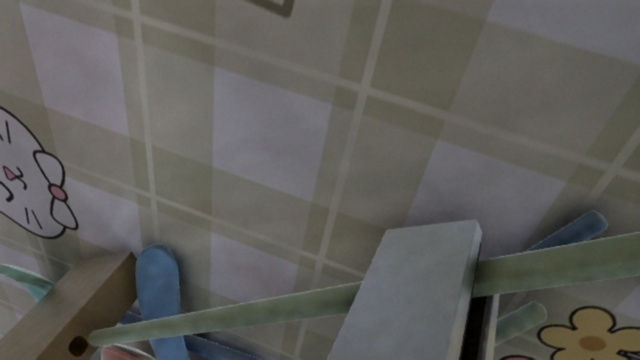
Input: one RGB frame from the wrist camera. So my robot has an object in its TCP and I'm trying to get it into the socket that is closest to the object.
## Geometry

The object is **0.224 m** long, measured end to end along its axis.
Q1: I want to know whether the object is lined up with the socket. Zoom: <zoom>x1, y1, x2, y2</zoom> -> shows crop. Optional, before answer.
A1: <zoom>50, 260, 150, 360</zoom>
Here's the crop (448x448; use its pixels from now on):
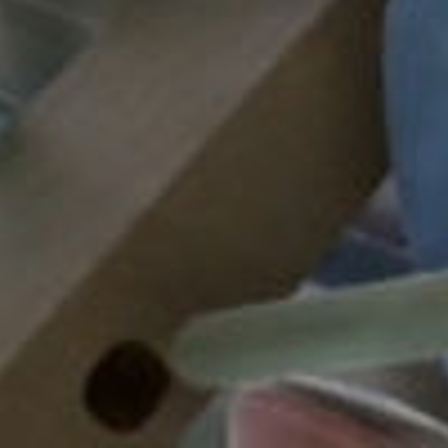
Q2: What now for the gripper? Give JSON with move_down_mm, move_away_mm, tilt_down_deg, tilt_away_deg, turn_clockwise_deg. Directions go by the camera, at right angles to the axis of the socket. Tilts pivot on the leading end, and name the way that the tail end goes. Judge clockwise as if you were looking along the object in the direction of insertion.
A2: {"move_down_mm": 2.3, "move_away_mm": -2.0, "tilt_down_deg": 4, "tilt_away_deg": -4, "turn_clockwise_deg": 0}
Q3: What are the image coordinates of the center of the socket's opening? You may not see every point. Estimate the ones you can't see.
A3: (127,386)
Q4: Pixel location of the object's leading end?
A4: (193,352)
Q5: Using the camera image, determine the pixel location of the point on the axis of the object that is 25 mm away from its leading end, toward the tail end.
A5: (415,318)
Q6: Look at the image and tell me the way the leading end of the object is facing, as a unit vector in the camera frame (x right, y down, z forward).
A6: [-0.86, 0.25, 0.44]
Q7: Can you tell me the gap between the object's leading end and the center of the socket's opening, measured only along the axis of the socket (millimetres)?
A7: 5.2 mm
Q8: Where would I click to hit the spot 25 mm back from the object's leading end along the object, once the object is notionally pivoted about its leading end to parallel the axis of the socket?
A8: (396,341)
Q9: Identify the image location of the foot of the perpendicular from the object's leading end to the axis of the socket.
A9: (166,384)
